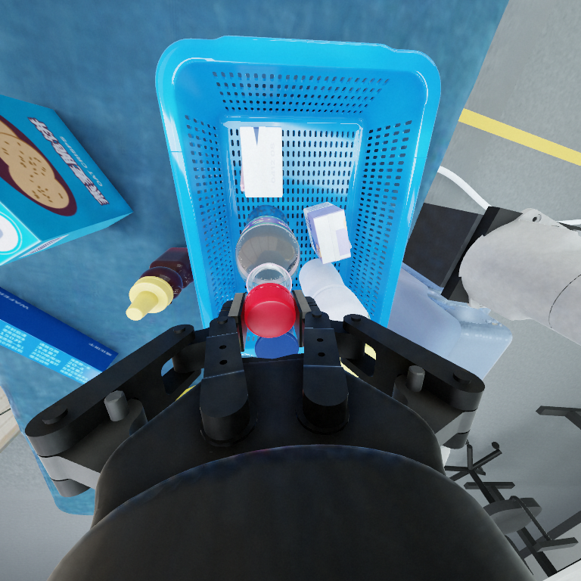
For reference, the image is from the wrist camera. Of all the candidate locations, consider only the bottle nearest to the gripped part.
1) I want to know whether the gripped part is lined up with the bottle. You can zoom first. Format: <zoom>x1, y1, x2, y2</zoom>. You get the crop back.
<zoom>220, 250, 320, 350</zoom>
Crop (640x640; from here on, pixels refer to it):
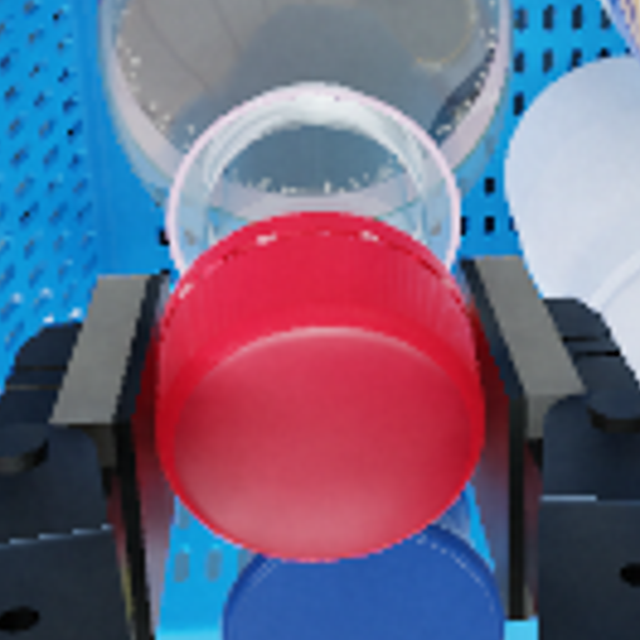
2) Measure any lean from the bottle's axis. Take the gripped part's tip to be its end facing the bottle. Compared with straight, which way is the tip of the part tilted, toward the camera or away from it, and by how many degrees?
Toward the camera, 5°
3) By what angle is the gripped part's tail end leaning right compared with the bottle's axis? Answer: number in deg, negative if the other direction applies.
1
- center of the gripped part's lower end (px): (316, 342)
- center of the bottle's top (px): (318, 295)
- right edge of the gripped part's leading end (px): (468, 334)
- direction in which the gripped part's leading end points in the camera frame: [-0.12, -0.53, 0.84]
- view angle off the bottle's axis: 28°
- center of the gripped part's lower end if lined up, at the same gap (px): (319, 331)
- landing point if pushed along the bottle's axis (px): (315, 305)
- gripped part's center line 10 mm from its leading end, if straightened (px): (318, 395)
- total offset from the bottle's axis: 1 mm
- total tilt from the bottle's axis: 5°
